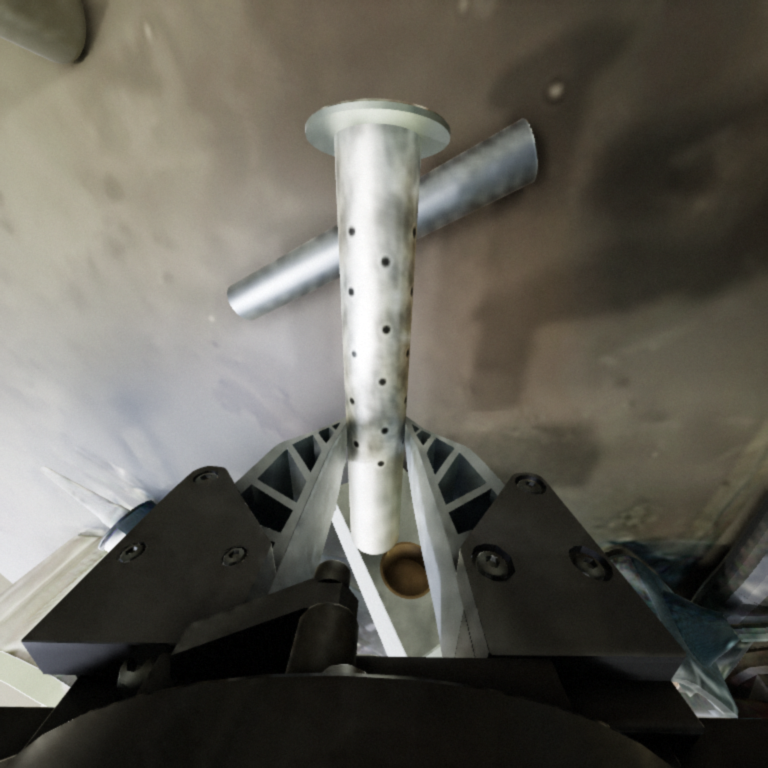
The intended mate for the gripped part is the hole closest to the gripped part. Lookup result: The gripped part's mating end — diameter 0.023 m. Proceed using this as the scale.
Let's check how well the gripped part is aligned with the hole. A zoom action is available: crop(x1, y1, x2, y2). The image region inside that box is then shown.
crop(240, 390, 530, 680)
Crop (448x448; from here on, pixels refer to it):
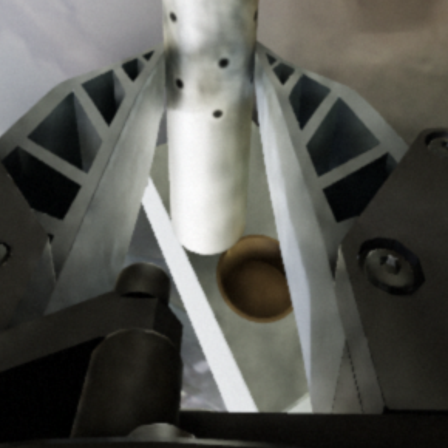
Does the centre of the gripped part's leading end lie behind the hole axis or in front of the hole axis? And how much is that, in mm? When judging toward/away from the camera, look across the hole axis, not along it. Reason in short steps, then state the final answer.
Leading end at (208, 219), hole at (259, 274)
Gap along the axis ≈ 20.8 mm
Pushed straight in, it lands at (207, 261)
Its miss has a component of 6.8 px away from the viewer
Scale that way ≈ 3.07 px/mm
Offset = 6.8 / 3.07 = 2.2 mm
Answer: 2.2 mm behind
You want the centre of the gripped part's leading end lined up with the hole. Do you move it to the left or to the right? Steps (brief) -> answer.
Leading end at (208, 219), hole at (259, 274)
Gap along the axis ≈ 20.8 mm
Pushed straight in, it lands at (207, 261)
Its miss has a component of 53.1 px to the left
Scale that way ≈ 3.07 px/mm
Offset = 53.1 / 3.07 = 17.3 mm
Answer: Right
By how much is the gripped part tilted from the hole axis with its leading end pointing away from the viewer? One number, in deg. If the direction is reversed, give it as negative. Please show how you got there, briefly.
If it were straight, the gripped part would be seen about 36° from end-on
It's seen about 38° from end-on
Its tail end leans 38 - 36 = 2° away from the viewer, so its leading end points toward the viewer
Answer: -2
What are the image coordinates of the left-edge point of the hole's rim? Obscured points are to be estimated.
(220, 269)
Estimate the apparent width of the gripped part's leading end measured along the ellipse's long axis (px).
74
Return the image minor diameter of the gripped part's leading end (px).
66
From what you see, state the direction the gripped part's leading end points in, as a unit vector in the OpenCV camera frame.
[-0.02, 0.91, 0.41]
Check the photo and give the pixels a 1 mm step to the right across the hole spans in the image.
3.1
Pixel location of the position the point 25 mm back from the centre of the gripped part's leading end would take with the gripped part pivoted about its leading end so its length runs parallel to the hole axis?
(211, 160)
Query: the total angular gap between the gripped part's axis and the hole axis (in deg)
2
